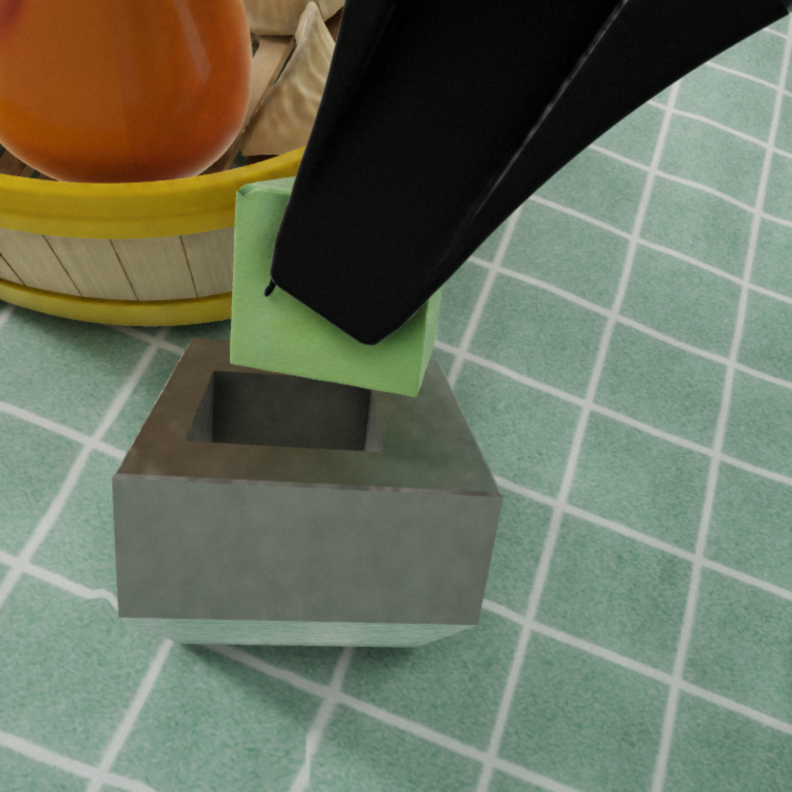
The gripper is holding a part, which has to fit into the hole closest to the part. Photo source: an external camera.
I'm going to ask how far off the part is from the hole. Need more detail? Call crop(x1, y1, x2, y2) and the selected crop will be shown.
crop(70, 240, 550, 720)
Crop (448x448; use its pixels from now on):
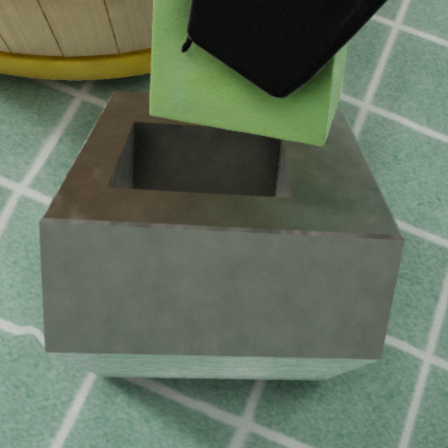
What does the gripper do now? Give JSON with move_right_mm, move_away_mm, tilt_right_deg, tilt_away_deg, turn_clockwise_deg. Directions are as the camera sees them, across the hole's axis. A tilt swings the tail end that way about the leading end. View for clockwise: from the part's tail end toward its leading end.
{"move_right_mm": -9.9, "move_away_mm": 5.7, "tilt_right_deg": 0, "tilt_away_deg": -1, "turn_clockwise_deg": -14}
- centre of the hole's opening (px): (206, 155)
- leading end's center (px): (254, 107)
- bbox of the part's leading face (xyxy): [147, 76, 340, 148]
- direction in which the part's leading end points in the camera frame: [-0.12, 0.93, 0.35]
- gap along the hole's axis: 14 mm
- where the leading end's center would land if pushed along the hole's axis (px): (249, 169)
